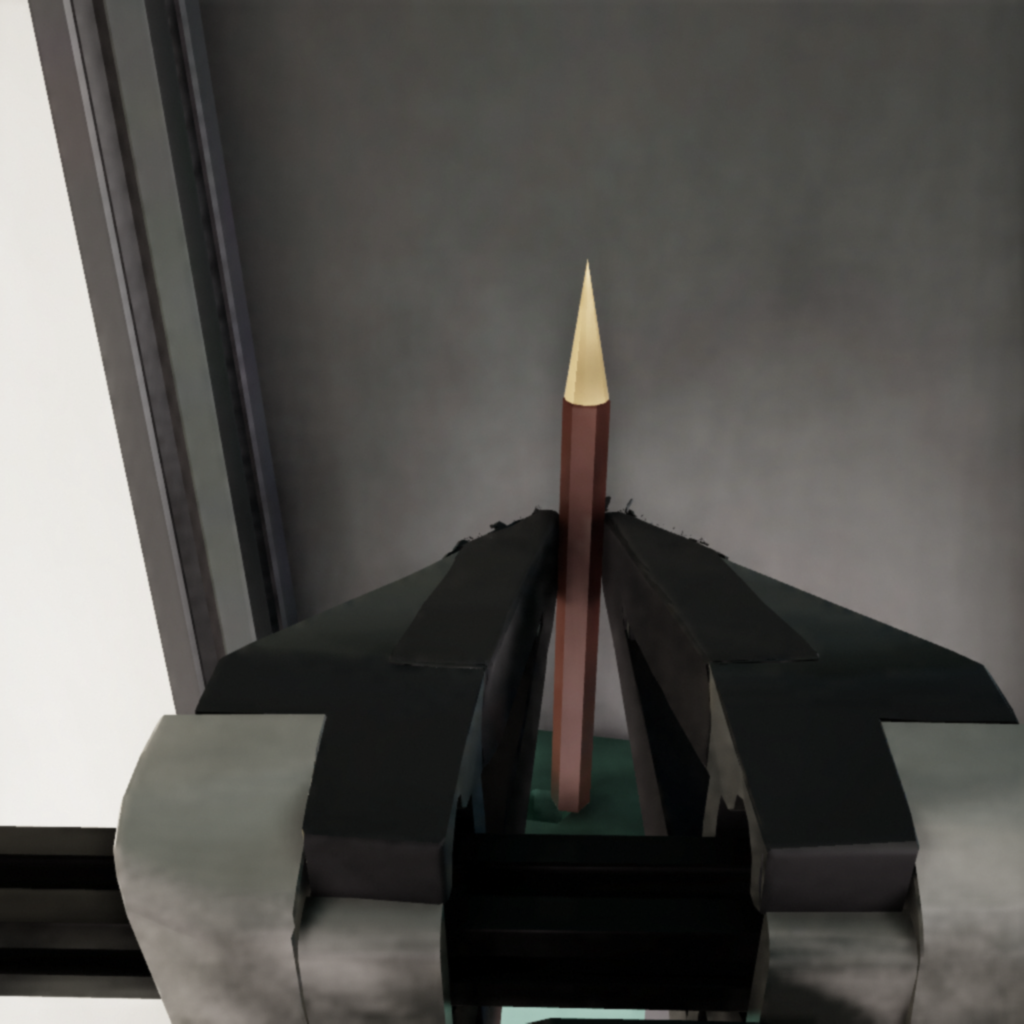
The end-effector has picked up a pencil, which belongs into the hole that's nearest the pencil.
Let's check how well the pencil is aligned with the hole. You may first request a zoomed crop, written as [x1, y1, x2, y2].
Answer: [450, 650, 670, 870]
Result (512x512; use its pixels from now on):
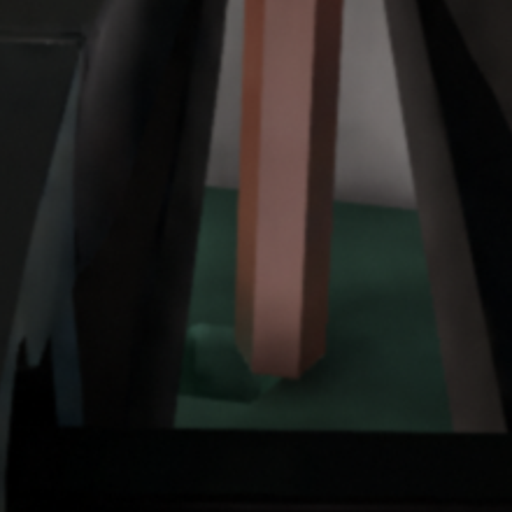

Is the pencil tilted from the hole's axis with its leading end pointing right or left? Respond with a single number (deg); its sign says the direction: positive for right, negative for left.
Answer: 0

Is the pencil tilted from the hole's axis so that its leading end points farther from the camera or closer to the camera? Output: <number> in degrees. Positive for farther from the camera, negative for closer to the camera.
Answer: 7

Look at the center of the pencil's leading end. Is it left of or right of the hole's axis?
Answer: right
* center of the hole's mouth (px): (222, 362)
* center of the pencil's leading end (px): (279, 351)
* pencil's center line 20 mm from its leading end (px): (289, 140)
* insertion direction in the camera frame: [-0.03, 0.94, 0.33]
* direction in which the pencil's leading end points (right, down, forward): [-0.01, 0.89, 0.45]
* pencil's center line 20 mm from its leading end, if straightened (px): (291, 120)
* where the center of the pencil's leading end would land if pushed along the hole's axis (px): (278, 367)
